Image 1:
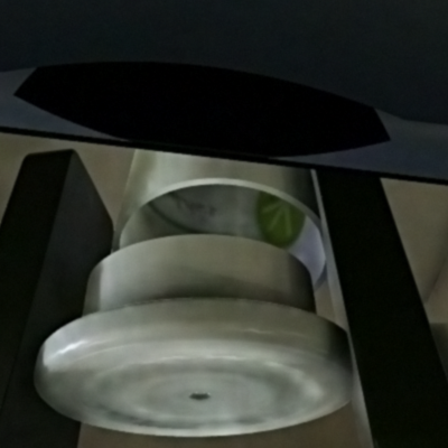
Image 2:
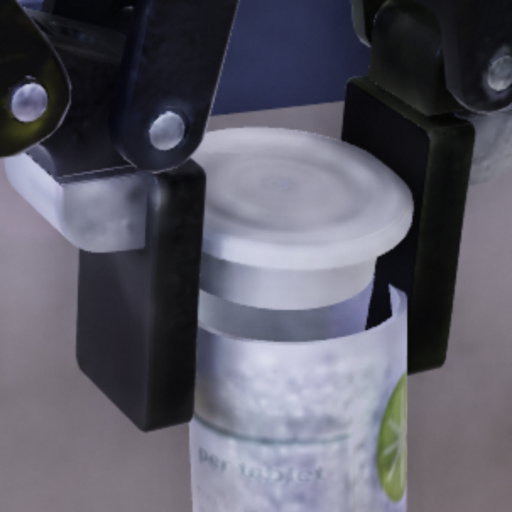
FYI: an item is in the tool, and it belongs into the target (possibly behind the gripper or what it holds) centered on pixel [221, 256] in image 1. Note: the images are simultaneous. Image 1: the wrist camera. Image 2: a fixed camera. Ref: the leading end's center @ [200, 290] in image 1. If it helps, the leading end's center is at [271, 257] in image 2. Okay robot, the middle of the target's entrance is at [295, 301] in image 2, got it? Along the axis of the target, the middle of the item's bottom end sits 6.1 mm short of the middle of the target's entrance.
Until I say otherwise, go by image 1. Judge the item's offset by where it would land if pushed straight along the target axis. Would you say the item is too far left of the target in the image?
Yes
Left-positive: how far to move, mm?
-2.5 mm
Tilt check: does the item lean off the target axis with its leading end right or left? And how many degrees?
4 degrees left
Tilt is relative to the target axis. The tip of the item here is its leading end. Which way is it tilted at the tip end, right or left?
left
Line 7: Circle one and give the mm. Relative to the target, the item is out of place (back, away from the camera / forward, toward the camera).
Forward, toward the camera, 1.8 mm
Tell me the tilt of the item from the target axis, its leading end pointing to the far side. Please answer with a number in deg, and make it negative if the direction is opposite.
-10
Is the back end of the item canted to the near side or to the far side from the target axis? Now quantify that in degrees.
10 degrees to the far side
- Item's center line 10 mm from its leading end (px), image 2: [279, 190]
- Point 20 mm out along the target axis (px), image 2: [292, 159]
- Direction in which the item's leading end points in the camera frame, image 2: [-0.07, 0.85, 0.52]
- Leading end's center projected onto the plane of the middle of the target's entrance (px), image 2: [272, 299]
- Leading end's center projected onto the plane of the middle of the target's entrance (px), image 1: [203, 246]
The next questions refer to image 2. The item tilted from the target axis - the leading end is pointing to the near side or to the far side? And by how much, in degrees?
8 degrees to the far side
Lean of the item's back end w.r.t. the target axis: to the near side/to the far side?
Near side
